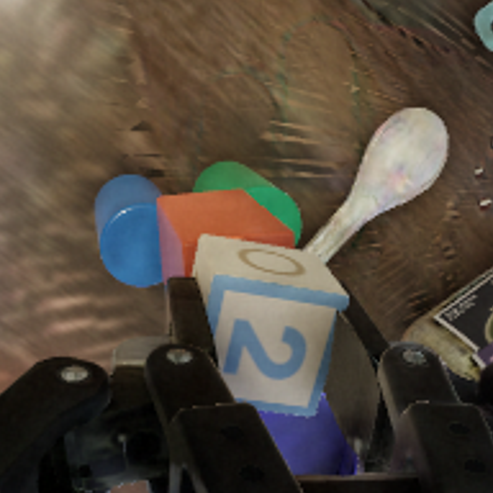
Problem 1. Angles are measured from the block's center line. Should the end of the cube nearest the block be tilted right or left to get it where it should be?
left
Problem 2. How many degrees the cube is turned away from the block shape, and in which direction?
14° clockwise
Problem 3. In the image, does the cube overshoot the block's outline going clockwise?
Yes.
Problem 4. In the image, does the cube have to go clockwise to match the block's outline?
No.
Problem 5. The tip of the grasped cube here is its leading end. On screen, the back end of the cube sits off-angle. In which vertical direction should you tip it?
Up
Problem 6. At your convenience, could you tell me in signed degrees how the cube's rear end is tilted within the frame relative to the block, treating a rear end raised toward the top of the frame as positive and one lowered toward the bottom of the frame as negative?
-2°
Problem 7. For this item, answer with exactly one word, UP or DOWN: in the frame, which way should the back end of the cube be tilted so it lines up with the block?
UP
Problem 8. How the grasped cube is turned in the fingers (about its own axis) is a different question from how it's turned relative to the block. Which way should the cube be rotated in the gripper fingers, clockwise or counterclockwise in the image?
Counterclockwise
